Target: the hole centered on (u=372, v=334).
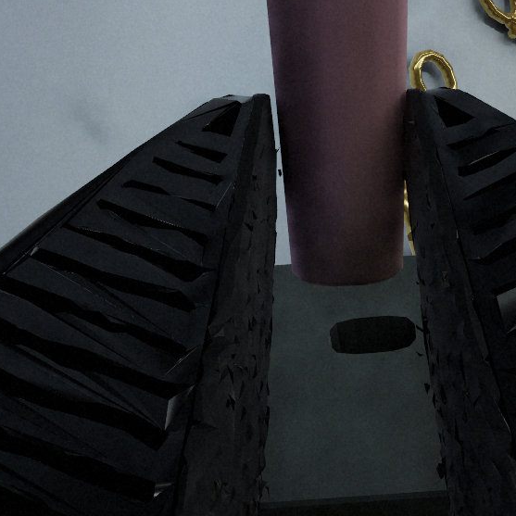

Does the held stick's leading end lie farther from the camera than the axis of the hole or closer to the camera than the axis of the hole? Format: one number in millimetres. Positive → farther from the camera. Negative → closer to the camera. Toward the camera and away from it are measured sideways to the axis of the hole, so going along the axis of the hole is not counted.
-16.6
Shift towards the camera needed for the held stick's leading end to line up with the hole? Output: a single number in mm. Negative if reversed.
-16.6
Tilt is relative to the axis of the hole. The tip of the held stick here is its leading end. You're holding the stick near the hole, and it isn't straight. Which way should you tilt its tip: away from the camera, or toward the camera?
away
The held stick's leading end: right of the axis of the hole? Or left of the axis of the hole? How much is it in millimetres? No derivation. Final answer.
2.1 mm left
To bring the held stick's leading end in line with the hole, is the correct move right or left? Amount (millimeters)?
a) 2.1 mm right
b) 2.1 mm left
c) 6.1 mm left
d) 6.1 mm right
a
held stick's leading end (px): (347, 273)
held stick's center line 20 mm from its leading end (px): (342, 127)
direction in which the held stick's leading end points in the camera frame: [0.00, 0.77, 0.64]
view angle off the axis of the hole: 37.3 degrees
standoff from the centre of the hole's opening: 33.0 mm
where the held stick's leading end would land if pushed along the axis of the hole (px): (369, 437)
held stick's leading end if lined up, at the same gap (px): (353, 168)
